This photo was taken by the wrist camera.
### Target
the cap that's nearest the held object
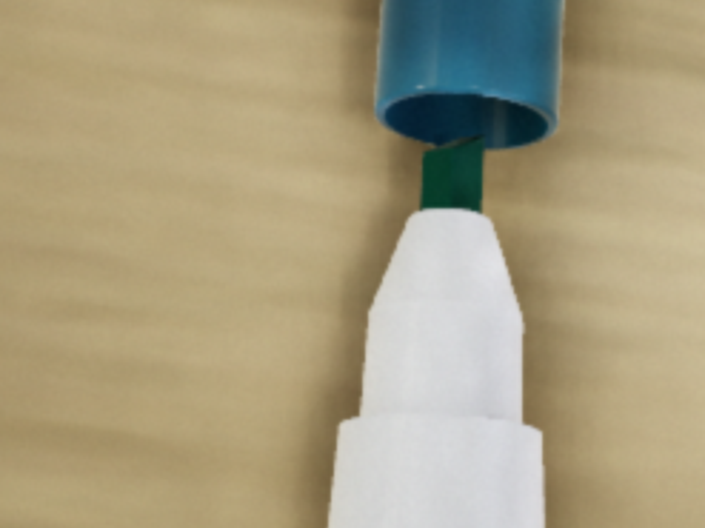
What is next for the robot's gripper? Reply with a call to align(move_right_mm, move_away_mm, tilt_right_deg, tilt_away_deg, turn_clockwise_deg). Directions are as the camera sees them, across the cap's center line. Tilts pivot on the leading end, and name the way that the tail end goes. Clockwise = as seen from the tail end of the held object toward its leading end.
align(0.4, -1.8, -1, 0, 0)
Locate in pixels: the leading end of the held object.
[461, 131]
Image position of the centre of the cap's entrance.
[466, 122]
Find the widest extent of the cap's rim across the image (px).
163 px
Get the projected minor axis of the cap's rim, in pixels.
54 px
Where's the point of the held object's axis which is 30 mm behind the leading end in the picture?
[444, 502]
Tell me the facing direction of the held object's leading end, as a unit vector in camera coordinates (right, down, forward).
[0.03, -0.99, 0.15]
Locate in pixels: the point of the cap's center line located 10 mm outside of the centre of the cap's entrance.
[459, 244]
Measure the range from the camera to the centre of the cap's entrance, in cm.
14.0 cm
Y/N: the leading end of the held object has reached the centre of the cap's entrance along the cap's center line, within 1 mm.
Yes
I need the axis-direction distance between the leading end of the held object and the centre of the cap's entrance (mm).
0 mm
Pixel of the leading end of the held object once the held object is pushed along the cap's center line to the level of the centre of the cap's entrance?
[461, 129]
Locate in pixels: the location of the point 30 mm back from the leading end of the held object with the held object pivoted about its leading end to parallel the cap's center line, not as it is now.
[440, 502]
